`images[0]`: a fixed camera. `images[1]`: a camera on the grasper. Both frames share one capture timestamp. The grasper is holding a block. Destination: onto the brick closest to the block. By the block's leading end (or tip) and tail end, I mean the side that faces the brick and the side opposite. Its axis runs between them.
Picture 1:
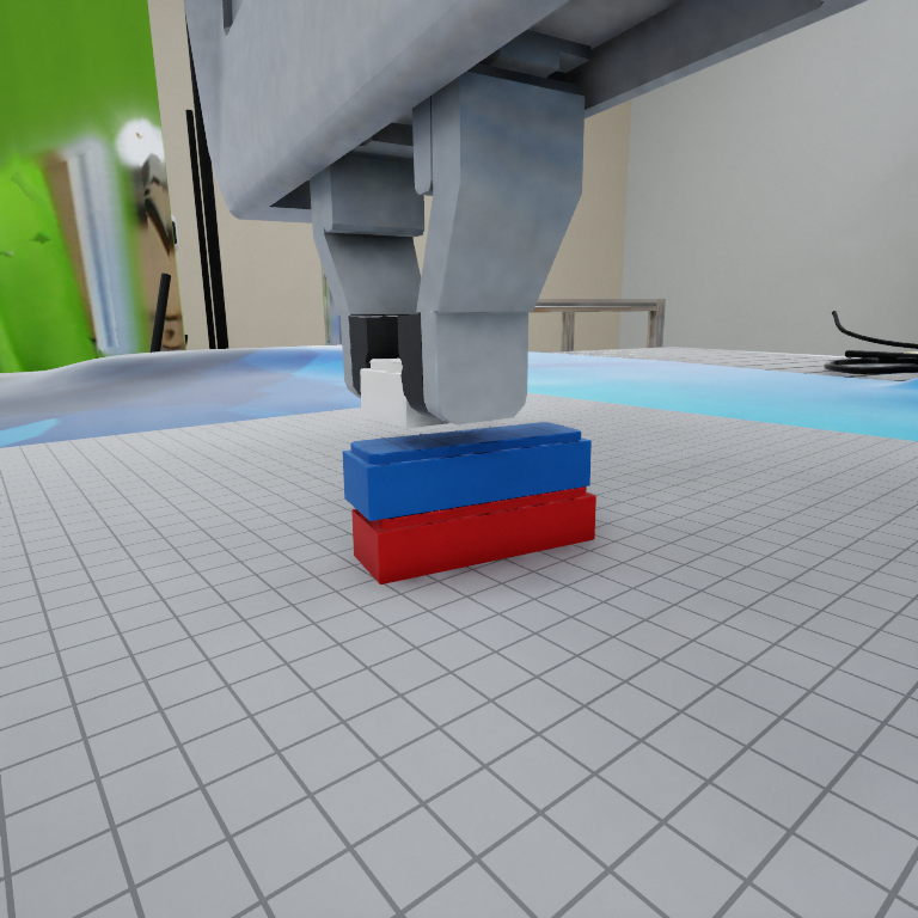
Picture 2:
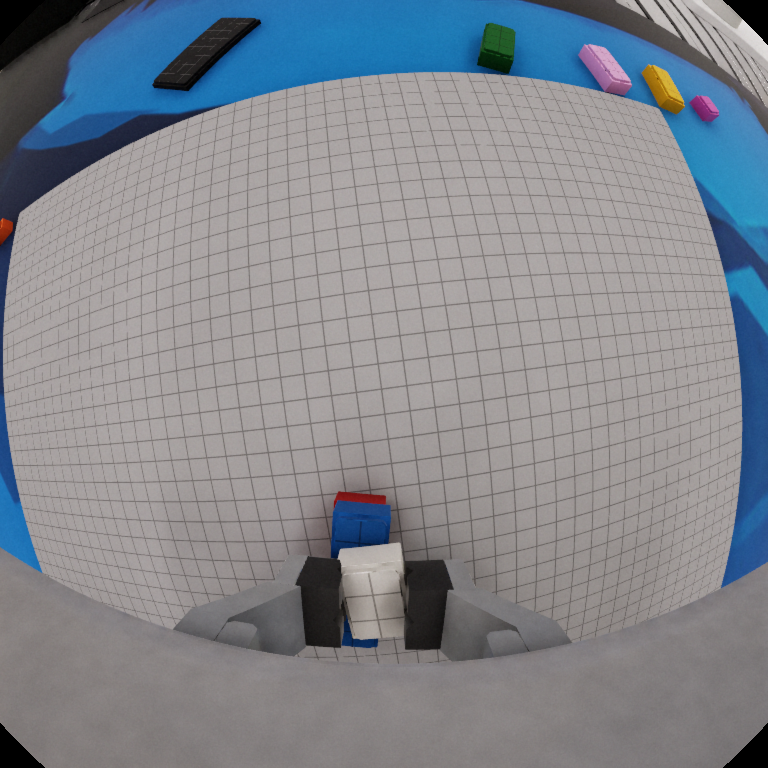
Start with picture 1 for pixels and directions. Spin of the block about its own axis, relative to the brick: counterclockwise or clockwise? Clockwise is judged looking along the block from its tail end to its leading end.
counterclockwise

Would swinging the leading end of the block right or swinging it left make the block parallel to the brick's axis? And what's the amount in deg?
right, 1 deg

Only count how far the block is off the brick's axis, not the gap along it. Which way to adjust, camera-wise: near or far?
Near.

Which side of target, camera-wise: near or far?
Far.

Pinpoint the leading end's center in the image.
[432, 417]

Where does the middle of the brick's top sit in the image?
[470, 435]

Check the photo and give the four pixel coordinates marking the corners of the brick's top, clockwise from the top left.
[347, 440], [547, 420], [586, 430], [370, 454]

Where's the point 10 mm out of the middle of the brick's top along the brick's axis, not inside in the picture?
[470, 384]

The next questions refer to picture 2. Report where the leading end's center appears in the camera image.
[376, 583]

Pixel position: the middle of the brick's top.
[355, 591]

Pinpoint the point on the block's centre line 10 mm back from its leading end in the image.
[375, 604]

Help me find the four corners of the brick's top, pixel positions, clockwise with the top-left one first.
[334, 517], [387, 522], [374, 649], [329, 645]

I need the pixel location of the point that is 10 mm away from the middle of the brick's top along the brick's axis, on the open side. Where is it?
[352, 611]

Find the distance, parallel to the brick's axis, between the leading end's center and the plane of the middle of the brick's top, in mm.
3 mm

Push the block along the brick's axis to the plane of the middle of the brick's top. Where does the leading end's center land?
[376, 577]

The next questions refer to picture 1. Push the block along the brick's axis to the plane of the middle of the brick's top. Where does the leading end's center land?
[433, 433]
